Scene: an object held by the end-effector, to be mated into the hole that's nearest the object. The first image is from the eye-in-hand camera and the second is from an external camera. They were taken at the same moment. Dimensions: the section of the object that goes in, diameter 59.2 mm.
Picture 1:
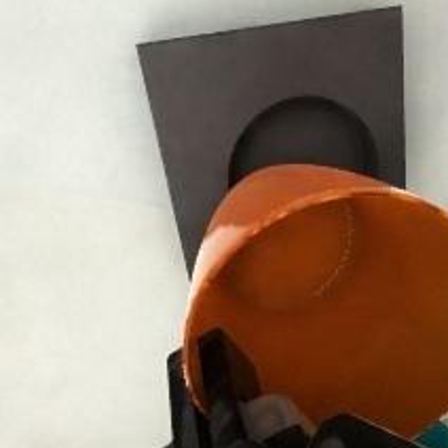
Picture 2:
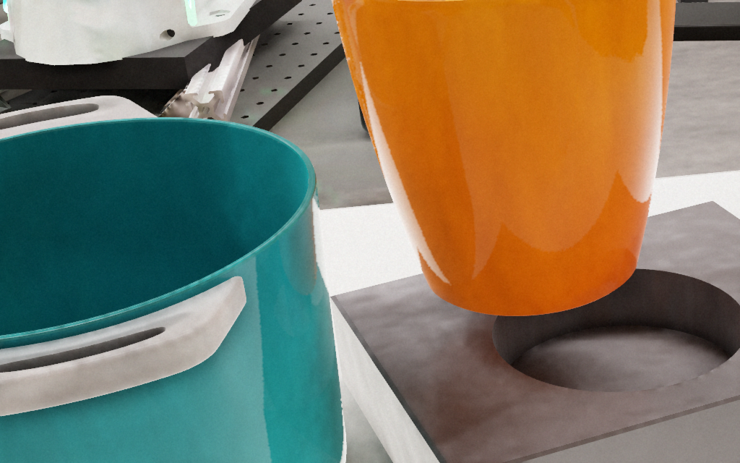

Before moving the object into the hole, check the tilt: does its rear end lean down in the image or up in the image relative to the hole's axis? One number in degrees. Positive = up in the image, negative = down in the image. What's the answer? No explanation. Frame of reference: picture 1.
-0.7
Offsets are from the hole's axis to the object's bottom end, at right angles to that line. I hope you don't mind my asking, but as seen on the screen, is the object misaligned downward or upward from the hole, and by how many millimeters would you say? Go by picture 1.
Downward, 17.2 mm
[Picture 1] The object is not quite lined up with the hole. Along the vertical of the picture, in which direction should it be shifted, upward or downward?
Upward
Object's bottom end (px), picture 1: [281, 231]
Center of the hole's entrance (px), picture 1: [305, 176]
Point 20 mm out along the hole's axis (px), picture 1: [318, 190]
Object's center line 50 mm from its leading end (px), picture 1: [316, 292]
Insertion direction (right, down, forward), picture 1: [-0.18, -0.40, 0.90]
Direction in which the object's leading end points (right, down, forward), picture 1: [-0.18, -0.41, 0.89]
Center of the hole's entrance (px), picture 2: [617, 325]
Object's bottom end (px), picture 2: [531, 267]
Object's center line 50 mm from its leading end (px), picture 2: [511, 72]
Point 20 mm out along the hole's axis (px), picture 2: [613, 250]
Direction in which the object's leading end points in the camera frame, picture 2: [0.13, 0.90, 0.42]
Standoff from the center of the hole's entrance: 13.6 mm
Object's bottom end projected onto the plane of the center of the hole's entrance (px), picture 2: [535, 316]
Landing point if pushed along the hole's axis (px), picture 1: [275, 220]
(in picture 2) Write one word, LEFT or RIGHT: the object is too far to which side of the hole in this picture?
LEFT
